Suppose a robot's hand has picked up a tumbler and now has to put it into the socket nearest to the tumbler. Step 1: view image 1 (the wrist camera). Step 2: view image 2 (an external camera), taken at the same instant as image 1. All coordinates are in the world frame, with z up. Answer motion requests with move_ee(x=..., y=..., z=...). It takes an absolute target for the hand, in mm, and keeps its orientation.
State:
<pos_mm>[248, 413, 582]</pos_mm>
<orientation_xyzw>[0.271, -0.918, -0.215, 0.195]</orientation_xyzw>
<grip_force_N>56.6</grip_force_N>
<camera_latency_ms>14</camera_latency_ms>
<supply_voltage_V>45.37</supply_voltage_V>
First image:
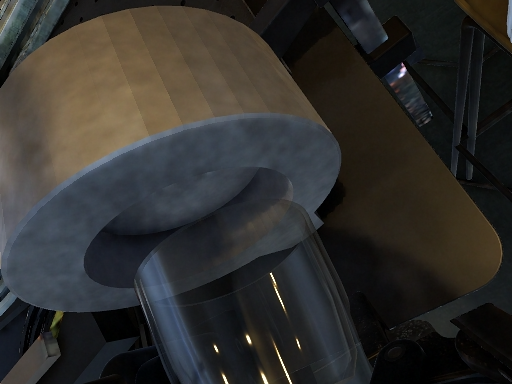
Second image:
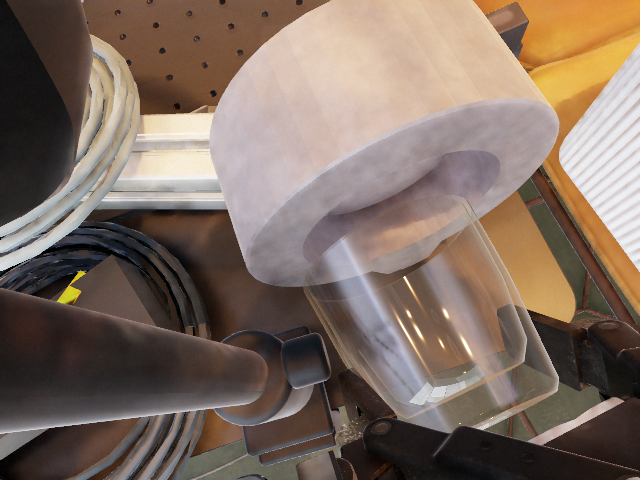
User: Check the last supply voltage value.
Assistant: 45.37 V

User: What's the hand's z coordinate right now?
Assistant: 582
